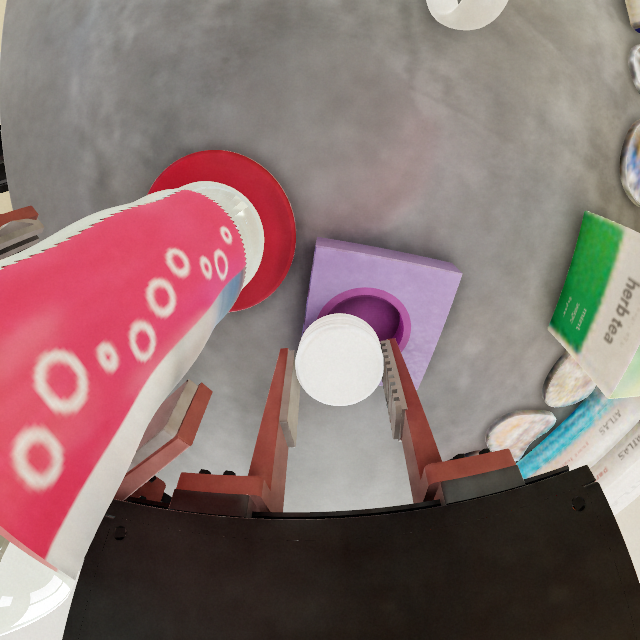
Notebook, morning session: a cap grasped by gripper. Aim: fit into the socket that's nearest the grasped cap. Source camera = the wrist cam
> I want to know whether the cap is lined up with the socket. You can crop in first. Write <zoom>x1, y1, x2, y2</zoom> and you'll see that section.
<zoom>250, 220, 450, 420</zoom>
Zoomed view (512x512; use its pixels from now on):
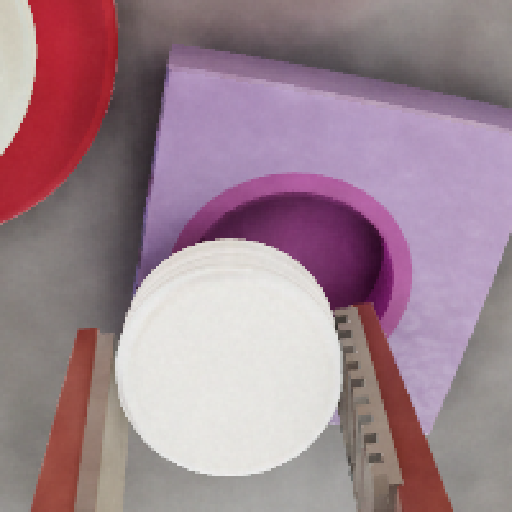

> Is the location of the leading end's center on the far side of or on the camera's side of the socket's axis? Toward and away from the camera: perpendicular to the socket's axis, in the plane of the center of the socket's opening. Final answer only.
Far side

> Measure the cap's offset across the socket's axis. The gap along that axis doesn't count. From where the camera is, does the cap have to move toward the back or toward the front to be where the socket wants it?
front

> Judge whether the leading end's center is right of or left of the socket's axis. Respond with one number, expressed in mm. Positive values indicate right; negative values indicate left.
-13

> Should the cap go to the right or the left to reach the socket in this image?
The right

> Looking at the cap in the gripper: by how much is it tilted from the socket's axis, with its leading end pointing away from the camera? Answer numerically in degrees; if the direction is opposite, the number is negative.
13

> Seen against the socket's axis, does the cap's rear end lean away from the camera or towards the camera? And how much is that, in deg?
Towards, 13°

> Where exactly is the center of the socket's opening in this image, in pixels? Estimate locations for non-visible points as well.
(290, 287)

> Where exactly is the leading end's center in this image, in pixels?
(229, 338)

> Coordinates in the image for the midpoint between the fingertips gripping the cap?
(228, 360)

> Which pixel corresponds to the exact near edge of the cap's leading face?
(219, 238)

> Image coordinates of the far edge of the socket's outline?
(295, 370)

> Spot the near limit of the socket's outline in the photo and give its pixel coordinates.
(283, 192)

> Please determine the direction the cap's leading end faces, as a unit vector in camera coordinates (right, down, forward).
[0.07, -0.29, 0.96]

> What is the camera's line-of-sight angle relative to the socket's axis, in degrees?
32°

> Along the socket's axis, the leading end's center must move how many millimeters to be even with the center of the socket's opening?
12 mm

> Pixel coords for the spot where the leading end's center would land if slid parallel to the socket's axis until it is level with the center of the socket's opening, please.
(229, 304)

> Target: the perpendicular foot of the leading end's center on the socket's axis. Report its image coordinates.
(295, 320)
